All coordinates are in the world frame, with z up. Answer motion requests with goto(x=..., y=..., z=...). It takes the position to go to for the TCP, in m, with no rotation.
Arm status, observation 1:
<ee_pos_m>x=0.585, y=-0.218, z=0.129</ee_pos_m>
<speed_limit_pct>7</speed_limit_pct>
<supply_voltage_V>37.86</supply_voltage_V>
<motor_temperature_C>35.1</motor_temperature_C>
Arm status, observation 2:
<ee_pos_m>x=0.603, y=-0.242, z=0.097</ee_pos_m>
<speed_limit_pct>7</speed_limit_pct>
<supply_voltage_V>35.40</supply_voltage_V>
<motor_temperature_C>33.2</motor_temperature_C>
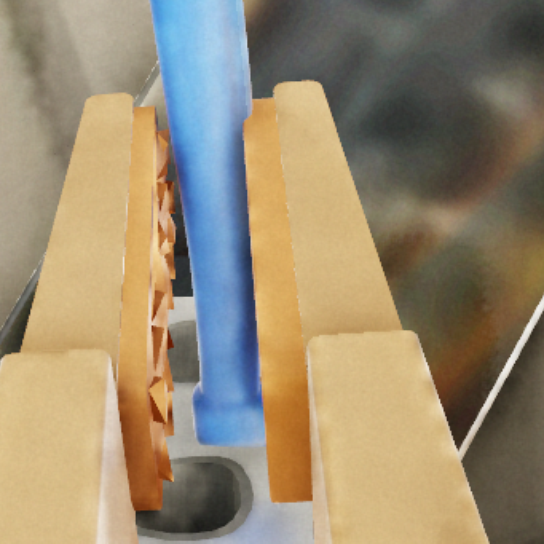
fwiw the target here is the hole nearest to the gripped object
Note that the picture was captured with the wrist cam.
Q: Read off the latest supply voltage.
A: 35.40 V

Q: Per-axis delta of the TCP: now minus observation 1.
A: x=0.018, y=-0.024, z=-0.032

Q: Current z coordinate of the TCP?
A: 0.097 m
